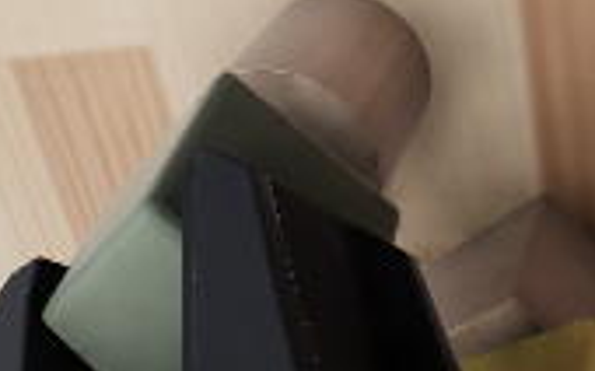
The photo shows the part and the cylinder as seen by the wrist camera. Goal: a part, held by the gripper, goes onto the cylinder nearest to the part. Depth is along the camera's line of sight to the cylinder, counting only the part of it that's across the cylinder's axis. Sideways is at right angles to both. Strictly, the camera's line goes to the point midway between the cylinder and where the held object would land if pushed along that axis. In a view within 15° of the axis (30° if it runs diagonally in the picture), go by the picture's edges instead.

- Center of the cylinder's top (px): (275, 170)
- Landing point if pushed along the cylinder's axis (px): (277, 169)
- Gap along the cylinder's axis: 9.2 mm
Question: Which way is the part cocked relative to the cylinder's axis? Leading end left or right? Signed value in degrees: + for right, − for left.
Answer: -7.9
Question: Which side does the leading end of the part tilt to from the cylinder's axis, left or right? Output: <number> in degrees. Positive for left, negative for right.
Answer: 7.9
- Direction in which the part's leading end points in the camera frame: [0.27, -0.60, 0.76]
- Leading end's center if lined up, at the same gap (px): (250, 206)
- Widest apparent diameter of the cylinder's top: 216 px
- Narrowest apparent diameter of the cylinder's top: 175 px
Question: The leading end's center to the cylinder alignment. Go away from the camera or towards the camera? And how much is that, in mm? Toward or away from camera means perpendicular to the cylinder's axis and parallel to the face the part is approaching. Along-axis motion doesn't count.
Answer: Away, 0.3 mm
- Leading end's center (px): (251, 205)
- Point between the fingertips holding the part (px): (185, 262)
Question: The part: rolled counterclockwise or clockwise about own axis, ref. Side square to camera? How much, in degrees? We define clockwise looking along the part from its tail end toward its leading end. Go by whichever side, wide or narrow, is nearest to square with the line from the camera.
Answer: Clockwise, 19.3°
